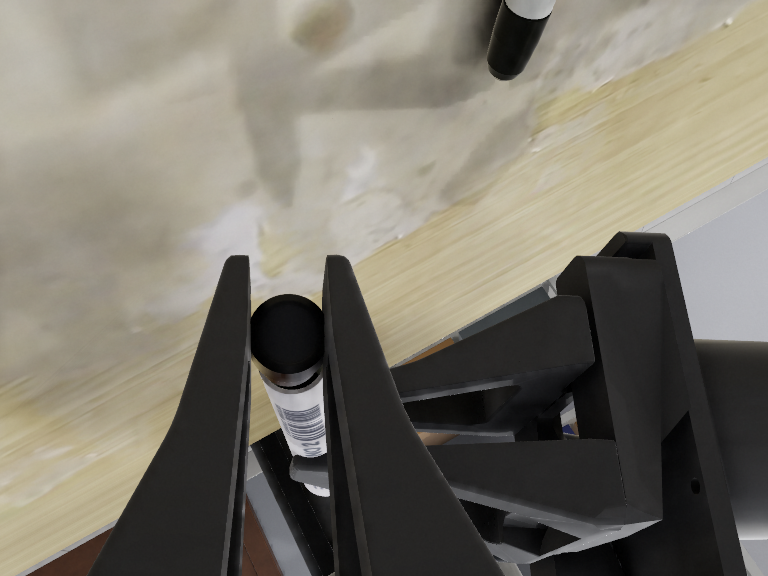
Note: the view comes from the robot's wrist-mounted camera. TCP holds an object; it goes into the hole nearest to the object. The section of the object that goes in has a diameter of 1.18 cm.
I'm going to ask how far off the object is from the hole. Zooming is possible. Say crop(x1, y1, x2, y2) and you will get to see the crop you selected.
crop(200, 230, 380, 410)
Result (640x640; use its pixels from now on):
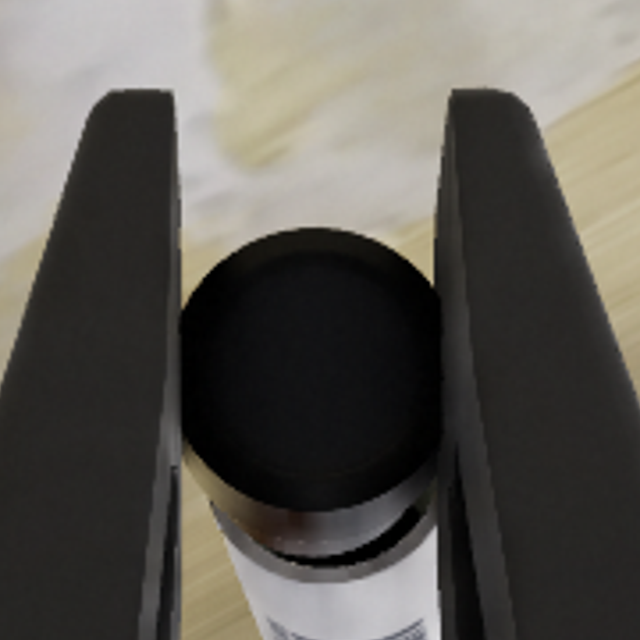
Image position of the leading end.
[315, 448]
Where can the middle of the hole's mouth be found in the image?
[330, 463]
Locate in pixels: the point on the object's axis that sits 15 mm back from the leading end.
[315, 399]
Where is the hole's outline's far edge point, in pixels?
[303, 367]
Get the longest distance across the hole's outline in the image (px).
219 px
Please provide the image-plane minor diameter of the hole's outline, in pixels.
198 px
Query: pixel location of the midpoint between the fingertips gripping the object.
[310, 147]
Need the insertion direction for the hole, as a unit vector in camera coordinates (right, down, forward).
[0.00, 0.43, 0.90]
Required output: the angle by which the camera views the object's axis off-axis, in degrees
9 deg
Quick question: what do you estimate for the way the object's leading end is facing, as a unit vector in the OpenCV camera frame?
[-0.11, 0.24, 0.96]
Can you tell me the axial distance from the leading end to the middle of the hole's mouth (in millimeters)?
7 mm
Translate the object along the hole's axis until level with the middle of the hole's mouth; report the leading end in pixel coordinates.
[327, 489]
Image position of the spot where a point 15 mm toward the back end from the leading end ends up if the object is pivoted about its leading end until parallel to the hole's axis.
[283, 340]
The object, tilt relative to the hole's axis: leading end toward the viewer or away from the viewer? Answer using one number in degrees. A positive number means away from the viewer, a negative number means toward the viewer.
13
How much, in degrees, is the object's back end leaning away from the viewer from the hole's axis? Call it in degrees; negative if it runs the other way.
-13
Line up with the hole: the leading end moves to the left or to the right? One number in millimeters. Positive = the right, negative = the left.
1
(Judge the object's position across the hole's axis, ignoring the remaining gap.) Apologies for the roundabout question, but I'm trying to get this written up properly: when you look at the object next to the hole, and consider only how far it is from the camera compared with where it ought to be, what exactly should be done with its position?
Move it farther from the camera
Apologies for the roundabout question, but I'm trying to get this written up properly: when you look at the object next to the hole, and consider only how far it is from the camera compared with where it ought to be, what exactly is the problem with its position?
It's too close to the camera
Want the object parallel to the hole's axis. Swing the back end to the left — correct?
yes
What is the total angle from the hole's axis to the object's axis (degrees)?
13 deg
